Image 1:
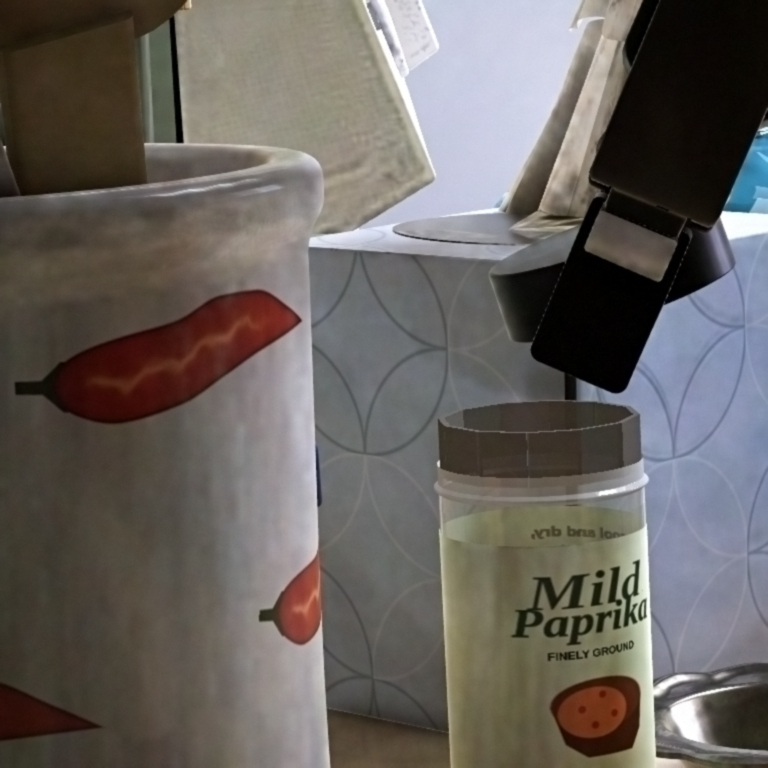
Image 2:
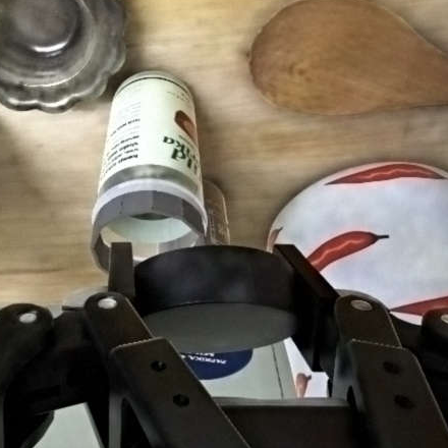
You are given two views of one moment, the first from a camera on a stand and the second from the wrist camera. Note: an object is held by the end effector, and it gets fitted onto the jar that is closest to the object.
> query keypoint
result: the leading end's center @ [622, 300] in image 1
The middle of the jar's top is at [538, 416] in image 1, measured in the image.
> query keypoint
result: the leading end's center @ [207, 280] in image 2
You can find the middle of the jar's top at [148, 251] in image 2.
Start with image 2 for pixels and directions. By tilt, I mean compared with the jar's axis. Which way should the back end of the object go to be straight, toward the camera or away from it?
Toward the camera, by 17°.
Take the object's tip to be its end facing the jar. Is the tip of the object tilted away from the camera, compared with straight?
No
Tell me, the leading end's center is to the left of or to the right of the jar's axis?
Right
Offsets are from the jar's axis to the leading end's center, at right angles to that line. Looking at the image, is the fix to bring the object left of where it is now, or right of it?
The fix is to bring it left.
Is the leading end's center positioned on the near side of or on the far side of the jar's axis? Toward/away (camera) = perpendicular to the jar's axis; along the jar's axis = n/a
Near side
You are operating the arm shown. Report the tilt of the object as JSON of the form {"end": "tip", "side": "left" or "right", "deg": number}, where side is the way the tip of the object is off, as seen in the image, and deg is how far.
{"end": "tip", "side": "left", "deg": 2}
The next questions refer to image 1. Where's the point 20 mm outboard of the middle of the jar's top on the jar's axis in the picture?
[535, 327]
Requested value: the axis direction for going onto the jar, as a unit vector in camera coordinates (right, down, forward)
[0.05, 0.99, 0.15]
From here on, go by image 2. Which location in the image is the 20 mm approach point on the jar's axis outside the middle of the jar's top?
[147, 296]
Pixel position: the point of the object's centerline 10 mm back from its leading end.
[211, 312]
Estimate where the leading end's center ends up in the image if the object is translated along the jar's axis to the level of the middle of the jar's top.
[201, 215]
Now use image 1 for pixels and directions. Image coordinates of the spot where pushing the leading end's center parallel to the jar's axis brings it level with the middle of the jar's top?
[626, 427]
